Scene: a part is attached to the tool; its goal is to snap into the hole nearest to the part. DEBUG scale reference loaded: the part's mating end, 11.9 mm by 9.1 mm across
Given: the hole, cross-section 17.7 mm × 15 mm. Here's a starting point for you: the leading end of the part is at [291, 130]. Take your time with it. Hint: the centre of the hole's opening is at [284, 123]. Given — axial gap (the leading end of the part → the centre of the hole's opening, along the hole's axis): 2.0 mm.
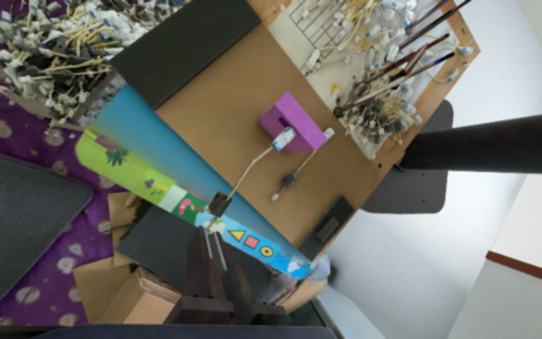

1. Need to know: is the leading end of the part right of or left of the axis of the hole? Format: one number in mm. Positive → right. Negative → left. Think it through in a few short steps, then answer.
Leading end at [291, 130], hole at [284, 123]
Gap along the axis ≈ 2.0 mm
Pushed straight in, it lands at [292, 129]
Its miss has a component of 10.0 px right
Scale that way ≈ 0.9 px/mm
Offset = 10.0 / 0.9 = 11.1 mm
Final answer: 11.1
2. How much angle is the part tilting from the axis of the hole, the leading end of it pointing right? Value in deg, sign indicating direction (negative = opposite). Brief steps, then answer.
Leading end at [291, 130]
50 mm back along its center line: [261, 163]
If it were straight, that would be at [261, 163]
The difference has a component of 0.3 px right
At about 0.95 px/mm, that's 0.3 / 0.95 = 0.3 mm
Its back end leans asin(0.3 / 50) = 0° that way
Final answer: 0
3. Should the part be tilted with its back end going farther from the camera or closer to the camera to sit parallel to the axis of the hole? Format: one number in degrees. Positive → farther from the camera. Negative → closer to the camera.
1
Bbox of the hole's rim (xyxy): [277, 116, 292, 130]
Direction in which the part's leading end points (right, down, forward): [0.66, -0.74, 0.16]
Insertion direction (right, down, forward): [0.66, -0.73, 0.15]
